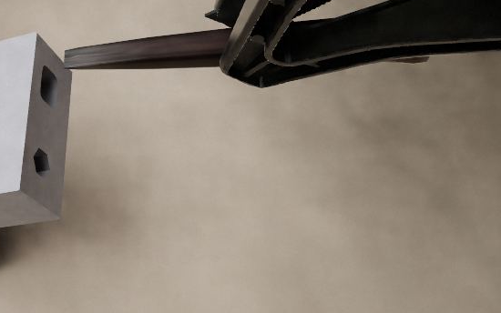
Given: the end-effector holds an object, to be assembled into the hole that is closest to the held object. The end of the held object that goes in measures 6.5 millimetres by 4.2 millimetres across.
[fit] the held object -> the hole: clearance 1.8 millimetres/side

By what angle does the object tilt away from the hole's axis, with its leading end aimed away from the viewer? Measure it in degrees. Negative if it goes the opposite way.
-11

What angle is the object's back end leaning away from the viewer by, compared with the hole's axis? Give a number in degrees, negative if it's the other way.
+11

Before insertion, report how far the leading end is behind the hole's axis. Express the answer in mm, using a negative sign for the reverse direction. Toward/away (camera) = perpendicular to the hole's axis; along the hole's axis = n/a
+3.8

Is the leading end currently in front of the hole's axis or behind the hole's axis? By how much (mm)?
Behind, 3.8 mm

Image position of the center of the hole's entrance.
[49, 87]

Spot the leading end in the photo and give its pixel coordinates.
[64, 59]

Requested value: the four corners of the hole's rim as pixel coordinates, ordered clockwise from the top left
[43, 62], [58, 78], [55, 111], [39, 96]

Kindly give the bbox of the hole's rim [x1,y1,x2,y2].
[39, 62, 58, 111]

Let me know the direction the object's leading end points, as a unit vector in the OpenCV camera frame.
[-0.99, 0.04, 0.14]

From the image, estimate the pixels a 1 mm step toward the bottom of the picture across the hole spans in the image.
4.0

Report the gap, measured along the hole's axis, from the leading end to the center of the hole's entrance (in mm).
4.3 mm

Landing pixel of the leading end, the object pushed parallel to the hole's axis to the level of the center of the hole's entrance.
[50, 63]

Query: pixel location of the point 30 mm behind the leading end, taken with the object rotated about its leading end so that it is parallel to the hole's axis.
[173, 33]

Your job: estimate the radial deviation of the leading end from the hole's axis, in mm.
7.0 mm
